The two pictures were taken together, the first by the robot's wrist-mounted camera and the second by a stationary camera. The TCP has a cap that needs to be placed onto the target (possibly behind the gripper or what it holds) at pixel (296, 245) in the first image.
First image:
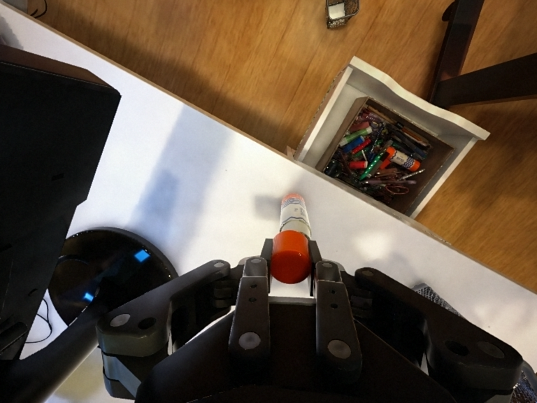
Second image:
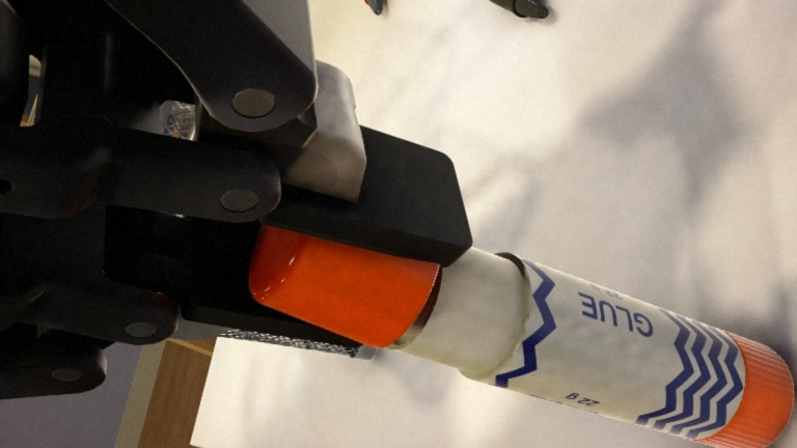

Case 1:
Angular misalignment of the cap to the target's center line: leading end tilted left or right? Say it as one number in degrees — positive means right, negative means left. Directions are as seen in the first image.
+1
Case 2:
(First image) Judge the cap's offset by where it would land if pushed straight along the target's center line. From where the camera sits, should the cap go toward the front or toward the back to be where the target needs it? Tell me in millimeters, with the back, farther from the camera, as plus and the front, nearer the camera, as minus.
+2.2 mm
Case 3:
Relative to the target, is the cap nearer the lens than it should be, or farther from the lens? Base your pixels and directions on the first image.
Nearer
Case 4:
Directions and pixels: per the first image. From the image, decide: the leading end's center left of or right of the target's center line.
Left
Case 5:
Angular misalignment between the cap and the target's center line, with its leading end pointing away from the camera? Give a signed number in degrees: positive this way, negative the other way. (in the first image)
-5
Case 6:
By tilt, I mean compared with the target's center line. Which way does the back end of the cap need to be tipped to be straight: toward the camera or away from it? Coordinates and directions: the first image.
The back end needs to be tipped toward the camera.
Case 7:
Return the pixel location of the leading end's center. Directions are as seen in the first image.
(290, 246)
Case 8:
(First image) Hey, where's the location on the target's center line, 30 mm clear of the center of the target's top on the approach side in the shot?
(297, 269)
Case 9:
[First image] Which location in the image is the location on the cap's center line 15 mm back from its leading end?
(289, 259)
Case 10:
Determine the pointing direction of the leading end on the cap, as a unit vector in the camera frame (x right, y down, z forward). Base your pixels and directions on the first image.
[0.10, -0.39, 0.92]
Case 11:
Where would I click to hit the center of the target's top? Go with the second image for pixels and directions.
(407, 289)
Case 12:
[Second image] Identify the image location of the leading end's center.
(400, 278)
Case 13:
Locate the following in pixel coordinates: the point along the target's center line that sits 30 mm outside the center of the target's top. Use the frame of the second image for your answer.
(263, 243)
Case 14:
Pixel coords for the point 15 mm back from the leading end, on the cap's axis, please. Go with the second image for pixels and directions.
(329, 248)
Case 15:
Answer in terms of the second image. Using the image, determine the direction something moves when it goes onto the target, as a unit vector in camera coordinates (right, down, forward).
[0.84, 0.30, 0.45]
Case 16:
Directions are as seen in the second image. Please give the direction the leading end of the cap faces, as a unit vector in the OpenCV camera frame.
[0.83, 0.38, 0.40]
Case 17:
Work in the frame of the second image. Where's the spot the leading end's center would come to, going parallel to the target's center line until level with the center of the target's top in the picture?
(421, 284)
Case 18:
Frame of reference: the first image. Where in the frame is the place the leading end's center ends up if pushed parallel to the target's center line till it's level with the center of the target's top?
(289, 243)
